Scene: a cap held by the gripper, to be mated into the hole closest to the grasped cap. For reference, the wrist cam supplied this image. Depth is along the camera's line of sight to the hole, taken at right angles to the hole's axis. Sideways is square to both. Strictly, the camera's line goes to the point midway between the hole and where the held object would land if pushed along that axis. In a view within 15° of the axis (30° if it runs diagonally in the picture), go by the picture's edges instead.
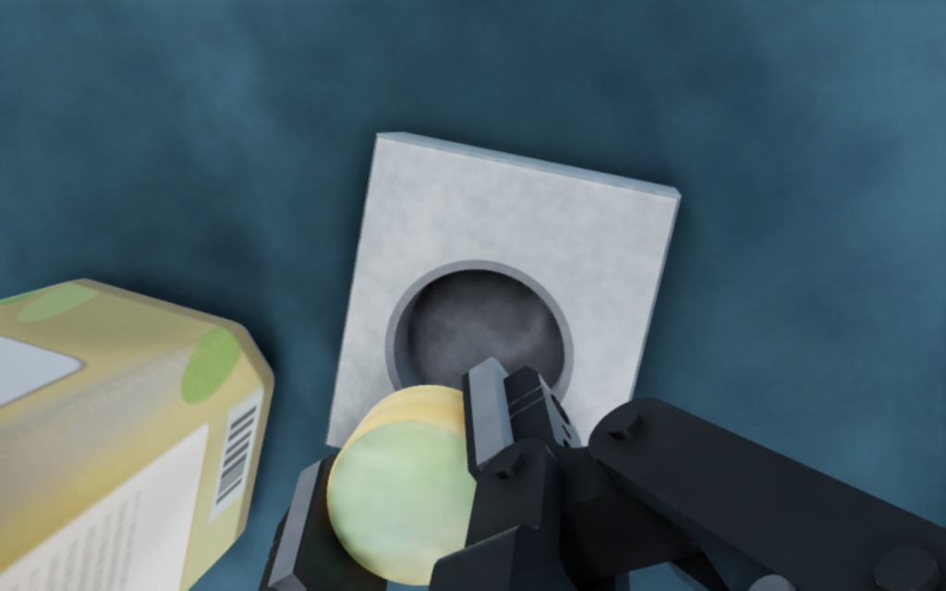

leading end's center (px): (432, 462)
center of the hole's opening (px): (477, 354)
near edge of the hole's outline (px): (520, 281)
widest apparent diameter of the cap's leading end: 162 px
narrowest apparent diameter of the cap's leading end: 152 px
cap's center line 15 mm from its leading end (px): (419, 492)
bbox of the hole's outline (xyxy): [394, 269, 563, 436]
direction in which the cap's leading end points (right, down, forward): [0.10, -0.18, 0.98]
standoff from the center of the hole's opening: 10.1 mm
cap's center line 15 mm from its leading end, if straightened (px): (415, 493)
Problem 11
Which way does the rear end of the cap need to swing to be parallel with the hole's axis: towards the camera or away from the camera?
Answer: away
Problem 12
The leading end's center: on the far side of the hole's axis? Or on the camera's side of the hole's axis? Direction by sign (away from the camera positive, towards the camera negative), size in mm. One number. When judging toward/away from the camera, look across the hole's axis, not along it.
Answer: +20.9
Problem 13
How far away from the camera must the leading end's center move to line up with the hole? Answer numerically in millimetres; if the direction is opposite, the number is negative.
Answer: -20.9
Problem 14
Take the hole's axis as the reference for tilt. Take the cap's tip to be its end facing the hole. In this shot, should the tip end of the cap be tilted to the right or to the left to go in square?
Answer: It should be tilted to the right.
